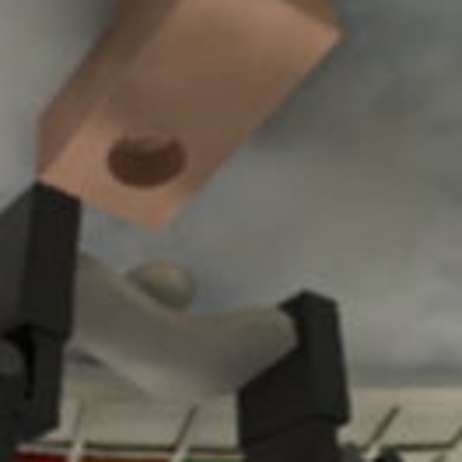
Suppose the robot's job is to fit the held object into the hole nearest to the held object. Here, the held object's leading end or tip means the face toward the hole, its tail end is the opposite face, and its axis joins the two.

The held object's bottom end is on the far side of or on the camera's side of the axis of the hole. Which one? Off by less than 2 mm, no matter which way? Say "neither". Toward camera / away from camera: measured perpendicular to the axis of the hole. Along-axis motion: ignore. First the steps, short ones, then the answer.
Leading end at [156, 274], hole at [146, 160]
Gap along the axis ≈ 22.8 mm
Pushed straight in, it lands at [146, 175]
Its miss has a component of 15.1 px away from the camera
Scale that way ≈ 4.01 px/mm
Offset = 15.1 / 4.01 = 3.8 mm
So: Far side
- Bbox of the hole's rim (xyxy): [106, 130, 186, 187]
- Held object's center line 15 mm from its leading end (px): [164, 350]
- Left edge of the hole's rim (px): [106, 164]
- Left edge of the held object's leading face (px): [123, 277]
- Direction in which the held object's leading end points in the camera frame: [-0.07, -0.58, 0.81]
